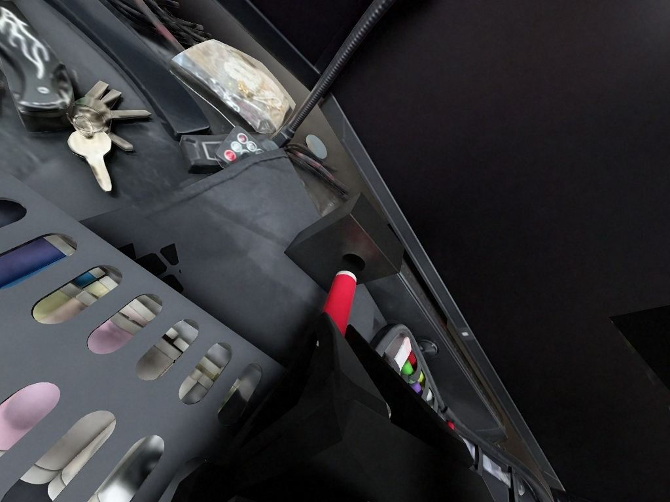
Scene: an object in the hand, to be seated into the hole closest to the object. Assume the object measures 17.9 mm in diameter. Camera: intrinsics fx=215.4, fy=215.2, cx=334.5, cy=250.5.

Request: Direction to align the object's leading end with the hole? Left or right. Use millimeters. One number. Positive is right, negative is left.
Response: 0.5
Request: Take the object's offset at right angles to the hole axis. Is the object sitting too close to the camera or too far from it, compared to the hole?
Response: Too far
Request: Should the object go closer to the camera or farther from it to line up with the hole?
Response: Closer
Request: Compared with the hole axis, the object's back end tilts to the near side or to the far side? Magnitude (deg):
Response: Near side, 8°
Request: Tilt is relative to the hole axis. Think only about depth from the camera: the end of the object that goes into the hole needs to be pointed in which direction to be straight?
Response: Toward the camera
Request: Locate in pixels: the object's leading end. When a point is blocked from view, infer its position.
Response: [346, 278]
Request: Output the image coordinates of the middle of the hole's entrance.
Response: [353, 263]
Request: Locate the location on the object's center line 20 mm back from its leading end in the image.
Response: [340, 296]
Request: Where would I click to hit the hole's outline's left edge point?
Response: [341, 258]
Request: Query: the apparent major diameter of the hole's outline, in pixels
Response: 25 px
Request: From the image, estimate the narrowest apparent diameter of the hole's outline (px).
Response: 16 px
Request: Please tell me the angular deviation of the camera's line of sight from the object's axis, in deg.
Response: 45°
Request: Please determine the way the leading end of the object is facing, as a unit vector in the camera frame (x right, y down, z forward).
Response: [0.24, -0.58, 0.78]
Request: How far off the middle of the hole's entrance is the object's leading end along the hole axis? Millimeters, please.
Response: 16.0 mm
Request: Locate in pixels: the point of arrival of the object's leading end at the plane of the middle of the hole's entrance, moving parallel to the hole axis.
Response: [351, 264]
